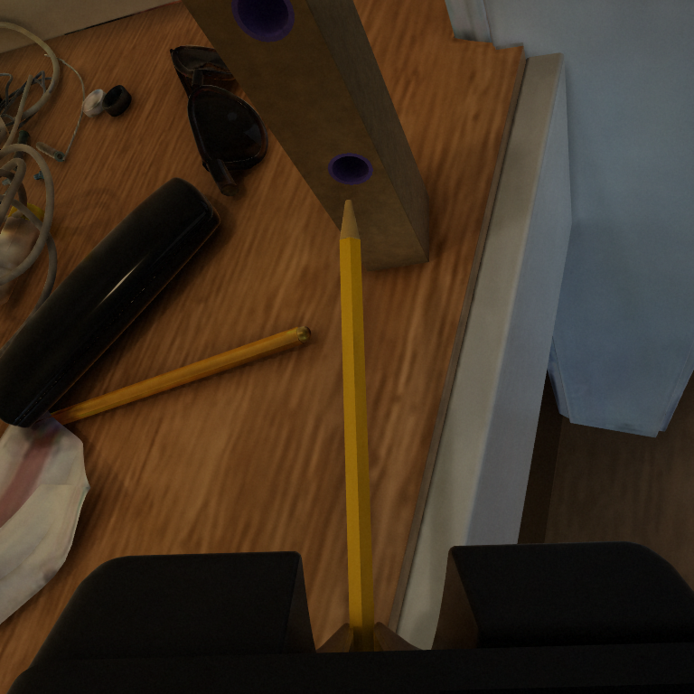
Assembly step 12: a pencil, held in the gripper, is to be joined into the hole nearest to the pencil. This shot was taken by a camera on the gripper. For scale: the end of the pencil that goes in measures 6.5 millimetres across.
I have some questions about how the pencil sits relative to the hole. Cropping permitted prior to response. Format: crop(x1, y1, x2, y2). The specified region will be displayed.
crop(280, 120, 450, 290)
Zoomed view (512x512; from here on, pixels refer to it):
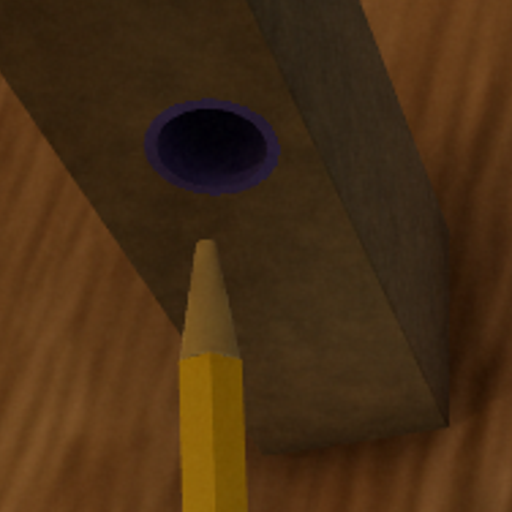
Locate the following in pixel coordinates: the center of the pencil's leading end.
[206, 243]
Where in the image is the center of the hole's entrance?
[211, 148]
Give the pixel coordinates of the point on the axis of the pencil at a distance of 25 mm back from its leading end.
[212, 459]
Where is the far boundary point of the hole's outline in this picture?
[208, 186]
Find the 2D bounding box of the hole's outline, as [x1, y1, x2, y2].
[156, 108, 267, 186]
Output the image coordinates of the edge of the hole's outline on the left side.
[156, 144]
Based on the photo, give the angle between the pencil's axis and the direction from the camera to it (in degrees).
60°
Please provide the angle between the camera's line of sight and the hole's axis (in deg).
49°
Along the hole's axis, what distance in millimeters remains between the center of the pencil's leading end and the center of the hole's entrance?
11.5 mm
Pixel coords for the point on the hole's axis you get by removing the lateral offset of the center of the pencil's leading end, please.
[205, 233]
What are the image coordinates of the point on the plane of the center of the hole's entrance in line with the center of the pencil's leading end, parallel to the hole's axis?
[212, 159]
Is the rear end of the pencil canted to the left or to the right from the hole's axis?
right
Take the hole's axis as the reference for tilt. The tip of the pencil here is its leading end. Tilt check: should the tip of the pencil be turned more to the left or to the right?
right
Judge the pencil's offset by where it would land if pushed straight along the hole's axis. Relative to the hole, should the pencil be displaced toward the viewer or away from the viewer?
Toward the viewer
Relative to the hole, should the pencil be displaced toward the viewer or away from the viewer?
Toward the viewer
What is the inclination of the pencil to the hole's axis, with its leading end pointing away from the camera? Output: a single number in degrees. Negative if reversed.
-9
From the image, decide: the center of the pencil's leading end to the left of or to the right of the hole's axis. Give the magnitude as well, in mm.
right, 0.2 mm
